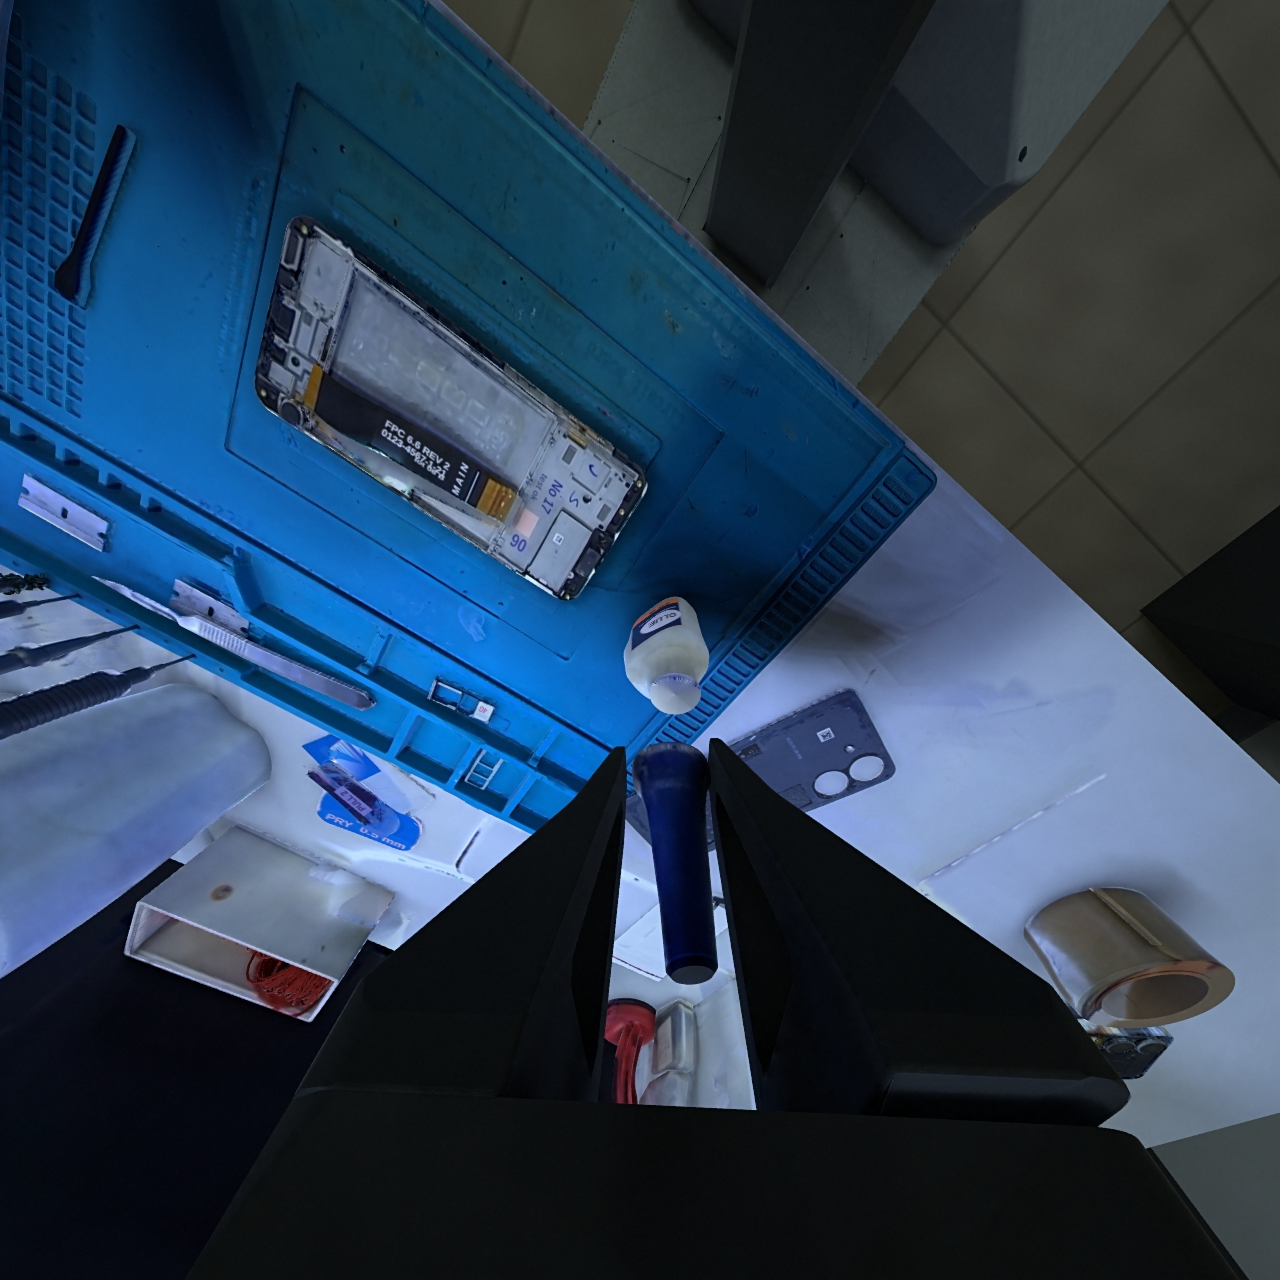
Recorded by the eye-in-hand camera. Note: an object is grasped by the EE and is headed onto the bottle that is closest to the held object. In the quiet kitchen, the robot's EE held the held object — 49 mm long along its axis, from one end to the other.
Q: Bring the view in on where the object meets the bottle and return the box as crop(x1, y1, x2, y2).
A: crop(410, 640, 820, 1050)
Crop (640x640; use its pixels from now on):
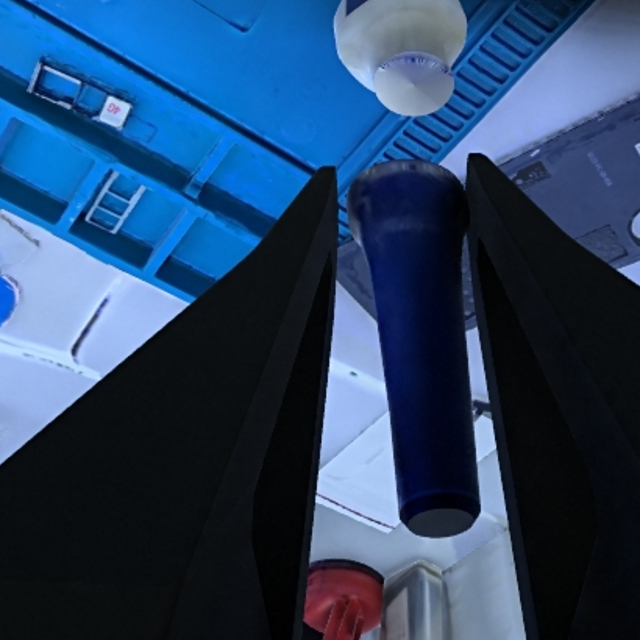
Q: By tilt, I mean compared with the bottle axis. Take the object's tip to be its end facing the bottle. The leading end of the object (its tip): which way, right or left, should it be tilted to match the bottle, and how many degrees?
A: Right, 3°
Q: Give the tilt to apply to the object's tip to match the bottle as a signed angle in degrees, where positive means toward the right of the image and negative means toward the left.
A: +3°
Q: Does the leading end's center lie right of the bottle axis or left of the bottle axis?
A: Left
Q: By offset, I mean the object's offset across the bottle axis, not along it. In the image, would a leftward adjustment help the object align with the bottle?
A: No
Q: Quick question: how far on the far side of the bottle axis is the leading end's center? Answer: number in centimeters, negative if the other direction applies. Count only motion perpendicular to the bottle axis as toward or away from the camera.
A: +1.04
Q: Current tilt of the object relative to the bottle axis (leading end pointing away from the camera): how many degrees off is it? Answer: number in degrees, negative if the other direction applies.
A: -6
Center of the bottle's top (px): (413, 85)
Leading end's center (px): (405, 198)
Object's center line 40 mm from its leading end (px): (434, 439)
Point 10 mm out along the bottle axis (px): (415, 110)
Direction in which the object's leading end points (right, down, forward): [-0.02, -0.48, 0.88]
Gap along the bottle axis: 2.39 cm
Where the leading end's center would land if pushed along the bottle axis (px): (402, 125)
